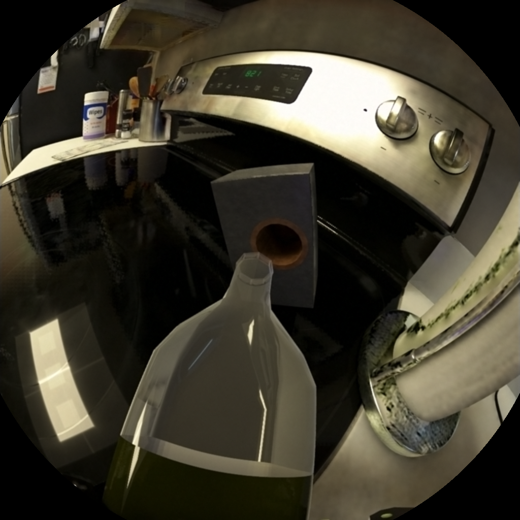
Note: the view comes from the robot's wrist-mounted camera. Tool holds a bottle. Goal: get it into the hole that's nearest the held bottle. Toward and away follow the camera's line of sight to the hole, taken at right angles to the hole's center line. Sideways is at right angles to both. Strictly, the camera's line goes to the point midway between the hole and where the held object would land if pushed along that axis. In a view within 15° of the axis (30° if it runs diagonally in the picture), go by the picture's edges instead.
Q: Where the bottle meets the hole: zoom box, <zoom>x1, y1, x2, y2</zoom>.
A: <zoom>150, 170, 350, 370</zoom>
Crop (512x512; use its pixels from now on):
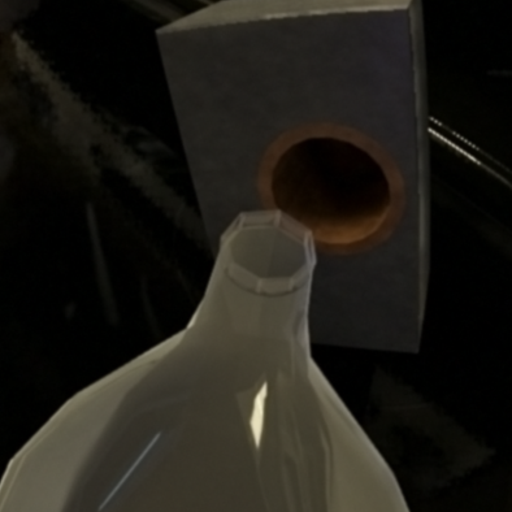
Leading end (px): (268, 247)
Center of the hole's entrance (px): (329, 193)
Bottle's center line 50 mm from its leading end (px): (233, 408)
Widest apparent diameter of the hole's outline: 121 px
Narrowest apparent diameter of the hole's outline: 102 px
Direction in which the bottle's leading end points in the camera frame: [0.12, -0.60, 0.79]
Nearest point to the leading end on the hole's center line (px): (323, 206)
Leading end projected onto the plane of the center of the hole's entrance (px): (276, 234)

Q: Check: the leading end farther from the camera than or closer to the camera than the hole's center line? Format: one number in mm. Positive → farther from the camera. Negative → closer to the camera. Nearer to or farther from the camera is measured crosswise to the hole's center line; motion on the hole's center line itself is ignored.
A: 19.5

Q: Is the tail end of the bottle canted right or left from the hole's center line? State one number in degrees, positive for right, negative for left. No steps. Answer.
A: 11

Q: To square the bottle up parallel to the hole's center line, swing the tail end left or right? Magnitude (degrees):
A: Left, 11°

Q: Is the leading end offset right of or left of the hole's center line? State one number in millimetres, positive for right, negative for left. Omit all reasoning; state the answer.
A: -7.5

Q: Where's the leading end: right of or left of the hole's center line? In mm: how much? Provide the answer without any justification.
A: Left, 7.5 mm
